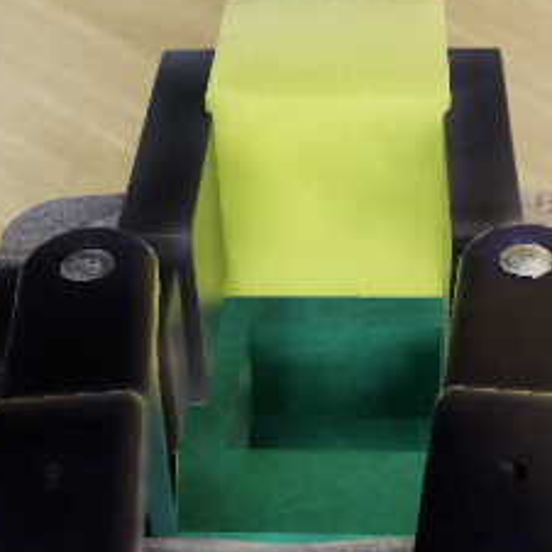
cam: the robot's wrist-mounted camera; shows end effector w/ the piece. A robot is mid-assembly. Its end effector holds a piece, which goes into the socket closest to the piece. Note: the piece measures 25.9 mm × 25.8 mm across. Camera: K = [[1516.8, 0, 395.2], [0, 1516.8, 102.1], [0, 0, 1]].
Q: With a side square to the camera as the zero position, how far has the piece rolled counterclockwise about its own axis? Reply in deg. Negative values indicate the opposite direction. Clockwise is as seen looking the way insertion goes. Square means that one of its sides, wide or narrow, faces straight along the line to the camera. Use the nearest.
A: -3
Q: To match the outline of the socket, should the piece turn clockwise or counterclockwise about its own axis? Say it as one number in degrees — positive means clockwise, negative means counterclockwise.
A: 1
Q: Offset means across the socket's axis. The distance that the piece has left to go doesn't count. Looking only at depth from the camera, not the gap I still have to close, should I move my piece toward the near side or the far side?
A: Toward the far side.
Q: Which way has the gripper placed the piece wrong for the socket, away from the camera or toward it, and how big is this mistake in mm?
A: Toward the camera, 5.0 mm.
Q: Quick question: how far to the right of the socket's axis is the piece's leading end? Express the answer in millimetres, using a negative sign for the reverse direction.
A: -0.3
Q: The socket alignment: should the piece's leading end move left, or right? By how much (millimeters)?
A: 0.3 mm right
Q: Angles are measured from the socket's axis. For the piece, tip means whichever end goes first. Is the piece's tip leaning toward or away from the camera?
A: It's leaning away from the camera.
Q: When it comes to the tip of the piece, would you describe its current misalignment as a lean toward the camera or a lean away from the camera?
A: Away
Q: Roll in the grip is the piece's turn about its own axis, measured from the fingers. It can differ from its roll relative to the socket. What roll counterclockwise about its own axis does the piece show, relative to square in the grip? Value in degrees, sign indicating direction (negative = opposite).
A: 0
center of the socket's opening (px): (340, 384)
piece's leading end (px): (335, 234)
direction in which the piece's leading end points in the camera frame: [0.00, 0.87, 0.49]
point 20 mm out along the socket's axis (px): (338, 254)
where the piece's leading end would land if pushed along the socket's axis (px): (338, 408)
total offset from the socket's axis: 5.0 mm
